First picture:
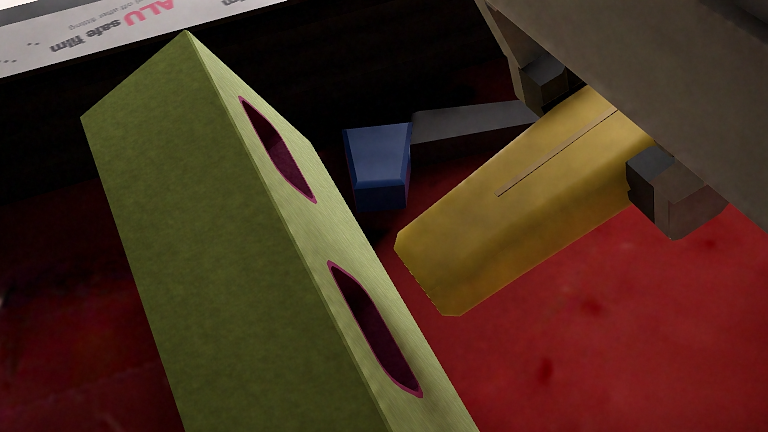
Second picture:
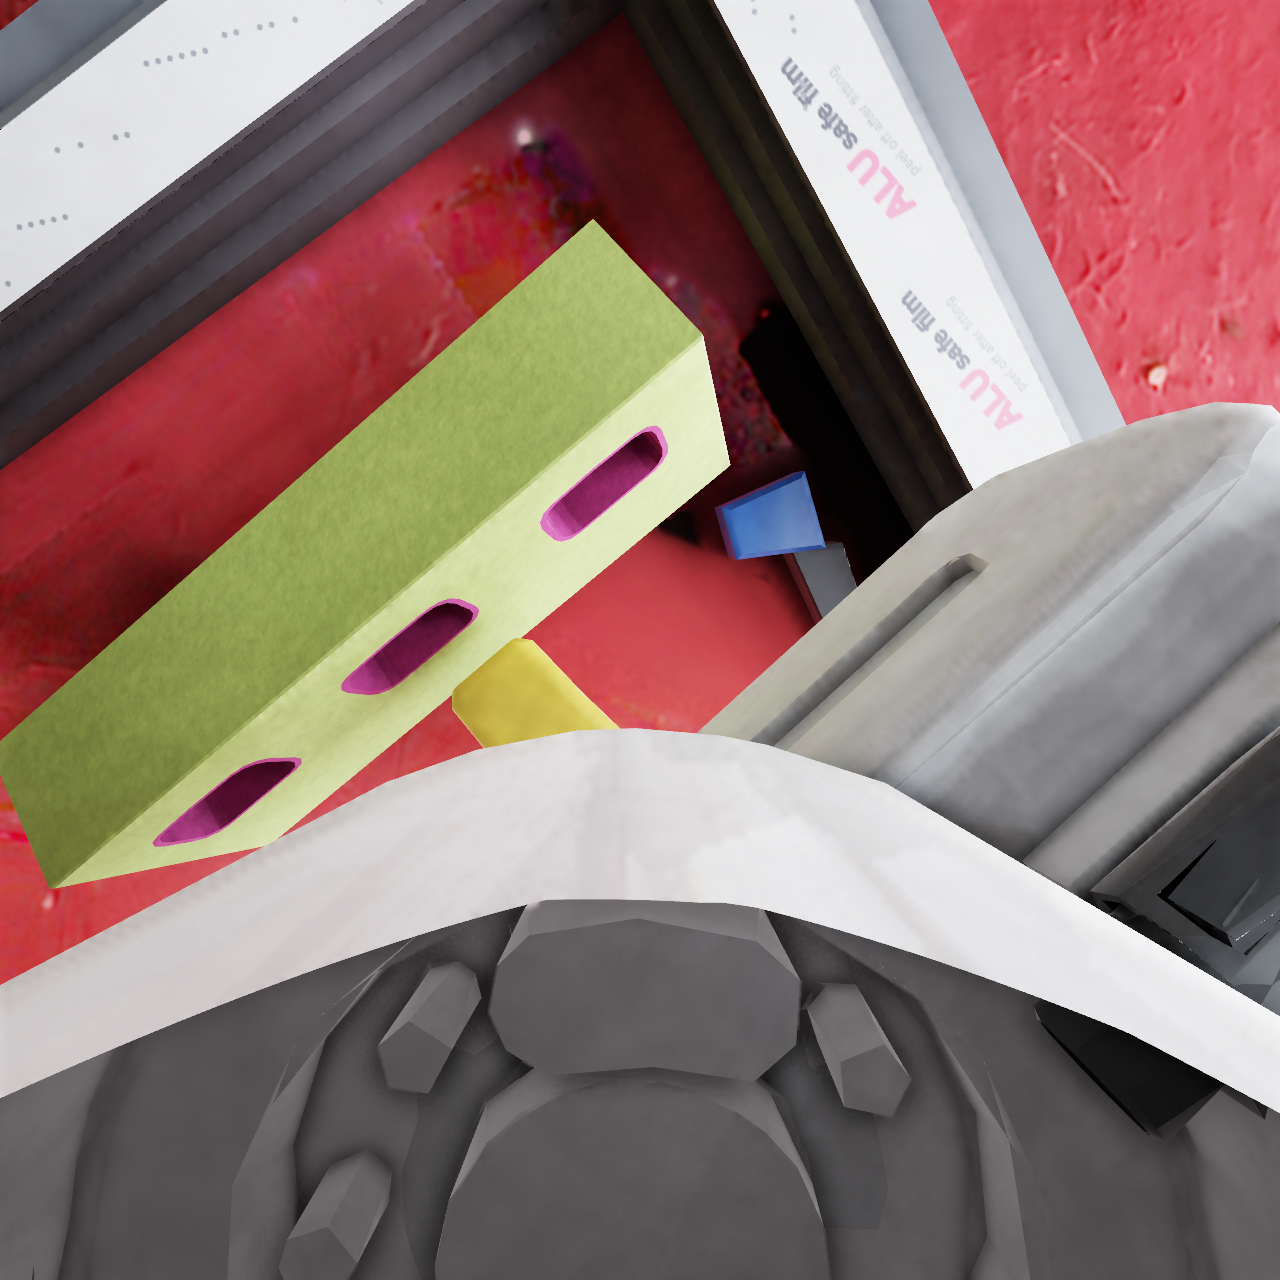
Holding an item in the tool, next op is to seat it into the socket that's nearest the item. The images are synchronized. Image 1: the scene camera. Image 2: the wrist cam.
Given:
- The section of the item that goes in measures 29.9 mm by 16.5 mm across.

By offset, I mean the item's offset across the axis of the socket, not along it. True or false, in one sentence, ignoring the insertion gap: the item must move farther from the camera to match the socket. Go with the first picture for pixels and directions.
False, it must not move farther from the camera.
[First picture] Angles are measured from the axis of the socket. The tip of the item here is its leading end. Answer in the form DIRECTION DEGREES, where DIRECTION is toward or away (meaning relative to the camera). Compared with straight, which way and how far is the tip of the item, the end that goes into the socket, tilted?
toward 9
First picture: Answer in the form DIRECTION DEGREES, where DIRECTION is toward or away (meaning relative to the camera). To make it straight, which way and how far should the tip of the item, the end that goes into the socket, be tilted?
away 9
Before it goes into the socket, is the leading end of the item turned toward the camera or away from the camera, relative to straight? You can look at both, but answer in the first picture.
toward
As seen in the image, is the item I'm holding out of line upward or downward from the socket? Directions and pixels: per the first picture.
upward
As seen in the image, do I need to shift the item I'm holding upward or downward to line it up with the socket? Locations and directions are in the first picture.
downward
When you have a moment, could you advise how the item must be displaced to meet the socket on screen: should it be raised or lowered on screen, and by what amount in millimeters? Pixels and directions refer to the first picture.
Lowered, 3 mm
